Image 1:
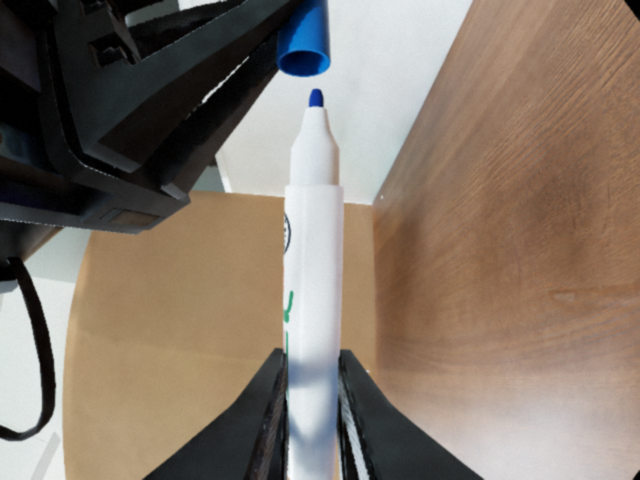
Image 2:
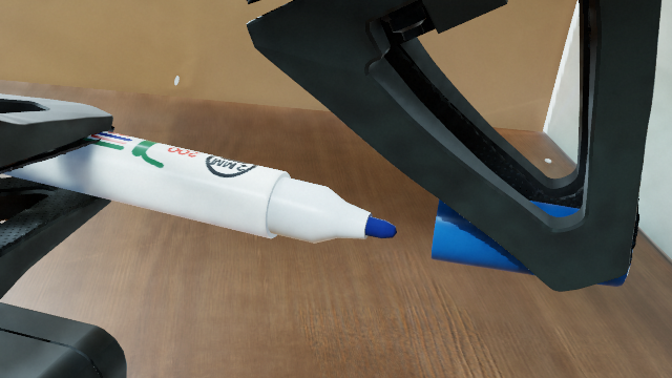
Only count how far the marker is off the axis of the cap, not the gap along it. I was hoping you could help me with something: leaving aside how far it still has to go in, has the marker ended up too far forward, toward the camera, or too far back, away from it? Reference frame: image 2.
back
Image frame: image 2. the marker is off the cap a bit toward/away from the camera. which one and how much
away, 2 mm
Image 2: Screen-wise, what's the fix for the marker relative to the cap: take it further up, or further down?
Take it further up on the screen.
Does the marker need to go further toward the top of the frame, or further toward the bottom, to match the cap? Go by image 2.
Further toward the top
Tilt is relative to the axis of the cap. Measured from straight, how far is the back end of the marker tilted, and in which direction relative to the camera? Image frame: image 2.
6.1°, away from the camera
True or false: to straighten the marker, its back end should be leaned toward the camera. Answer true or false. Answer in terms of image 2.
true
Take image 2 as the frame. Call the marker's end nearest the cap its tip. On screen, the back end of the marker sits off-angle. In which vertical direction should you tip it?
Down
